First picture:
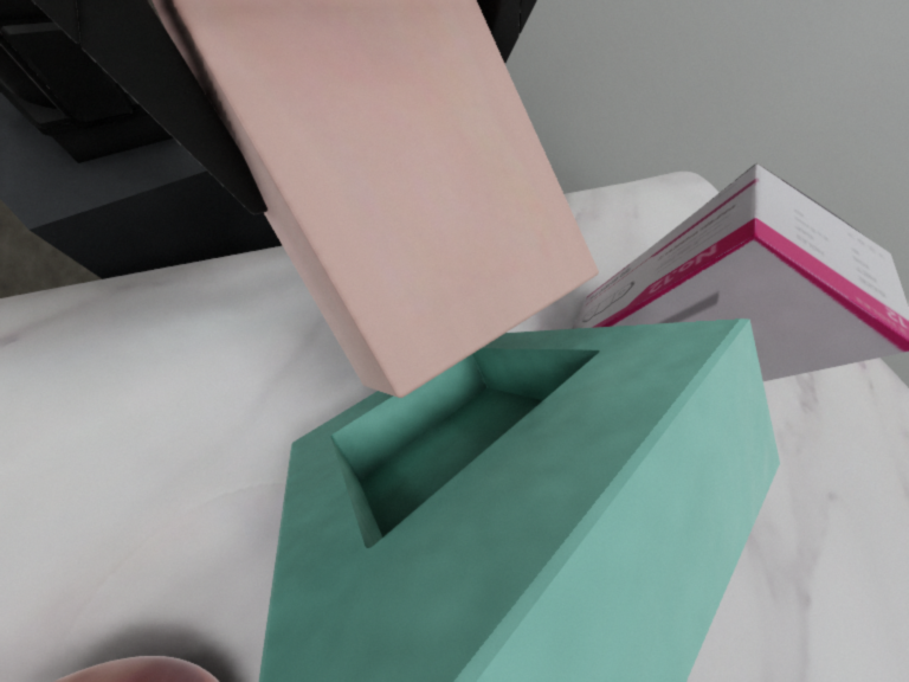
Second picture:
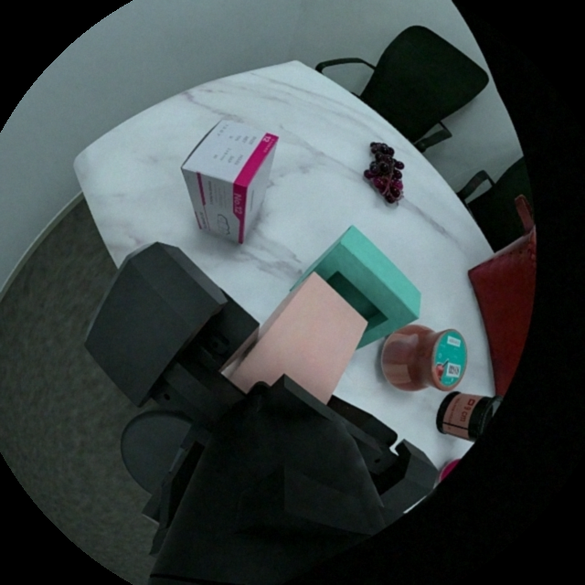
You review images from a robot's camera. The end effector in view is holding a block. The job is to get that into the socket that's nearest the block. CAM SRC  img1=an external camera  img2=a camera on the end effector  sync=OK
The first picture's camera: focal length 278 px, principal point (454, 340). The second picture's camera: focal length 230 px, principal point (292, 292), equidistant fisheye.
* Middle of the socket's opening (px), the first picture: (443, 400)
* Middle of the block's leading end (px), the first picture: (462, 339)
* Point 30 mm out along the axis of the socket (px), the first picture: (394, 303)
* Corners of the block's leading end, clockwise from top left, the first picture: (364, 386), (487, 315), (601, 273), (398, 402)
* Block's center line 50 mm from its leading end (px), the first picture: (383, 189)
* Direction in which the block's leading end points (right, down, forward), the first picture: [0.47, 0.88, 0.10]
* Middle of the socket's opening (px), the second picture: (342, 311)
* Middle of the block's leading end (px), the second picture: (322, 310)
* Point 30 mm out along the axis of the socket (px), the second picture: (330, 335)
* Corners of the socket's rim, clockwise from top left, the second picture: (300, 304), (337, 270), (389, 319), (345, 343)
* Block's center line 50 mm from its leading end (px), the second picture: (292, 355)
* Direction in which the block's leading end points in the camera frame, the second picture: [0.52, -0.64, 0.57]
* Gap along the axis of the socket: 11.2 mm
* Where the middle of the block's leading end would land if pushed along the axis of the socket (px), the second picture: (327, 302)
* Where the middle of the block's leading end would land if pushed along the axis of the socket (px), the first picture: (477, 370)

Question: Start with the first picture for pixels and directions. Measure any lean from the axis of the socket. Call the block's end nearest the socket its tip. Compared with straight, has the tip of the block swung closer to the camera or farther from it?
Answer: closer

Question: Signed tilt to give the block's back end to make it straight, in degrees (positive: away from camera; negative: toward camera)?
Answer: -6.5°

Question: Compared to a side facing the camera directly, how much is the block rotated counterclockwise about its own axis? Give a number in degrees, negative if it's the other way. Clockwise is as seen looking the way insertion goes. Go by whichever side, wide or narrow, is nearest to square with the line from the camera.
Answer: 25.1

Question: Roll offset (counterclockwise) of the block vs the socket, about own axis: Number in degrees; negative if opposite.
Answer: -1.8

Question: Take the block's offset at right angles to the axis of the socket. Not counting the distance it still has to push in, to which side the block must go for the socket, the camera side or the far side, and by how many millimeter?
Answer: To the camera side, 9.4 mm.

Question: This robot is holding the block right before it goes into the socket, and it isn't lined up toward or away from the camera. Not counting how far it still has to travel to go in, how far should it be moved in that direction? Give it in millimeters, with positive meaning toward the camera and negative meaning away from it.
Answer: +9.4 mm

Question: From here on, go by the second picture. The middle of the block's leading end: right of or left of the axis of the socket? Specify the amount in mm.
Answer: Left, 15.9 mm

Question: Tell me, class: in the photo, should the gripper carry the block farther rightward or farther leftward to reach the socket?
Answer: It should carry it farther rightward.
